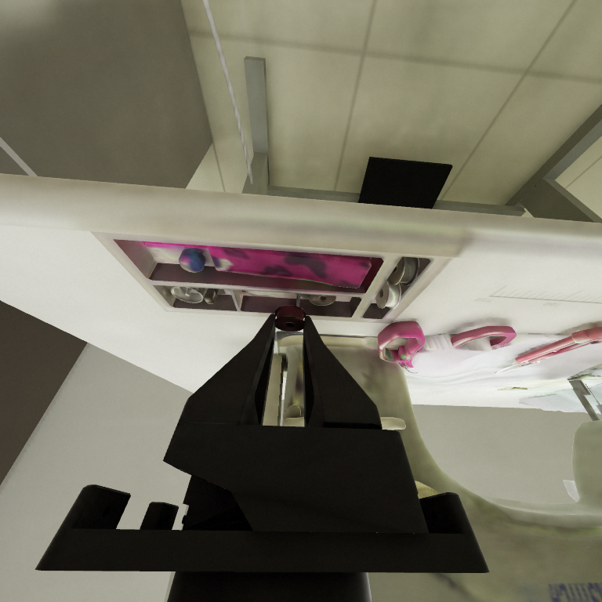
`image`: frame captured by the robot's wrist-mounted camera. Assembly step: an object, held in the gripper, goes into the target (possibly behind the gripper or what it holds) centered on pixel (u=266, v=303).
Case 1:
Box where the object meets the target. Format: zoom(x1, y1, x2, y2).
zoom(180, 180, 410, 410)
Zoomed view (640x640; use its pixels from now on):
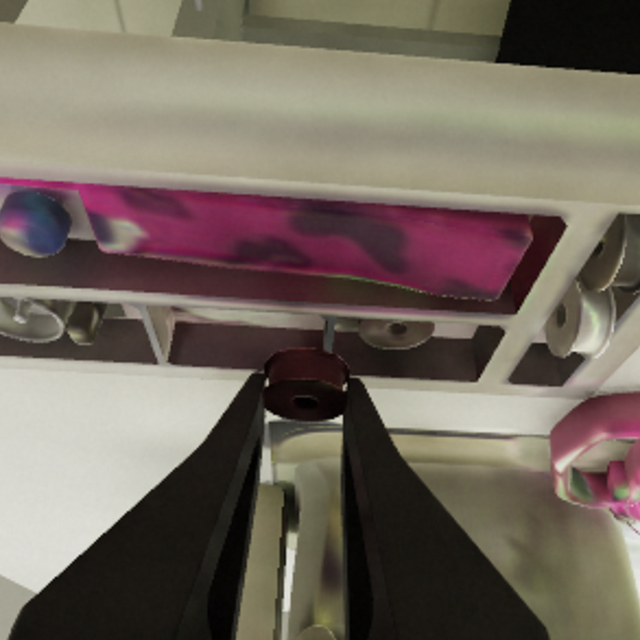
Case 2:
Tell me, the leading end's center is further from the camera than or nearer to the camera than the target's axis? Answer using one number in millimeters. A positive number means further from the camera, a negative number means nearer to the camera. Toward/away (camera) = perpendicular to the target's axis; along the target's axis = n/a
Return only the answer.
-10.9
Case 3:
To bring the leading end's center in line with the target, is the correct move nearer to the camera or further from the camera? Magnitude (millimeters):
10.9 mm further
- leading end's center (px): (307, 370)
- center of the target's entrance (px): (241, 342)
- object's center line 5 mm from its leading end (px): (305, 389)
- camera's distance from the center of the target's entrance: 15.5 cm
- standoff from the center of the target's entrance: 13.0 mm
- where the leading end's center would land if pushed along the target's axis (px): (309, 325)
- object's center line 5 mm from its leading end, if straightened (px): (306, 389)
